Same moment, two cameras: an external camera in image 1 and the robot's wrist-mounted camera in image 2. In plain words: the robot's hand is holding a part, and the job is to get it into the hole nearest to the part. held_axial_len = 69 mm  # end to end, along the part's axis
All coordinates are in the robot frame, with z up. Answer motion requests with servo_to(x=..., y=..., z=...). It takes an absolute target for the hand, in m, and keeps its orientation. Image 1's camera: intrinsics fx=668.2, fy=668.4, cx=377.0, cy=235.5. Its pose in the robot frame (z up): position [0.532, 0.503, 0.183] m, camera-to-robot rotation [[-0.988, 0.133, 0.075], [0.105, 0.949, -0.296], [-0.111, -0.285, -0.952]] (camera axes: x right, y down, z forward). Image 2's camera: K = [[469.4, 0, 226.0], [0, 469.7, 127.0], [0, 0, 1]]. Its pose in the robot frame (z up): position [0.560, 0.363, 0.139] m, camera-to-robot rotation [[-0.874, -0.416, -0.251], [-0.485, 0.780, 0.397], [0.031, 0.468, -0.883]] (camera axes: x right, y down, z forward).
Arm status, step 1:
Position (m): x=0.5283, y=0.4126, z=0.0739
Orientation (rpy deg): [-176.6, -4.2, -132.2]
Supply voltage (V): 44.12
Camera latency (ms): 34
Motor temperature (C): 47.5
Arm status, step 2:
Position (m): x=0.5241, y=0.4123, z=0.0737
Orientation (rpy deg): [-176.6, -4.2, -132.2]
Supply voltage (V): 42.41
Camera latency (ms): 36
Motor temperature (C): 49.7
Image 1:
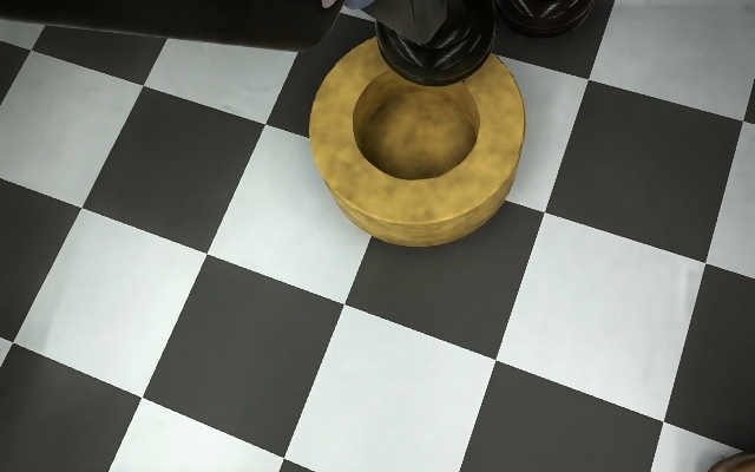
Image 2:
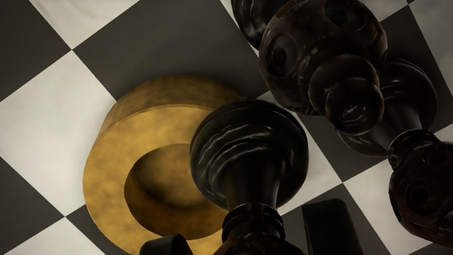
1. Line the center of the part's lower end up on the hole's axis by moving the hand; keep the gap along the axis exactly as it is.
servo_to(x=0.5317, y=0.4333, z=0.0737)
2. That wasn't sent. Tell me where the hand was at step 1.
x=0.5283, y=0.4126, z=0.0739
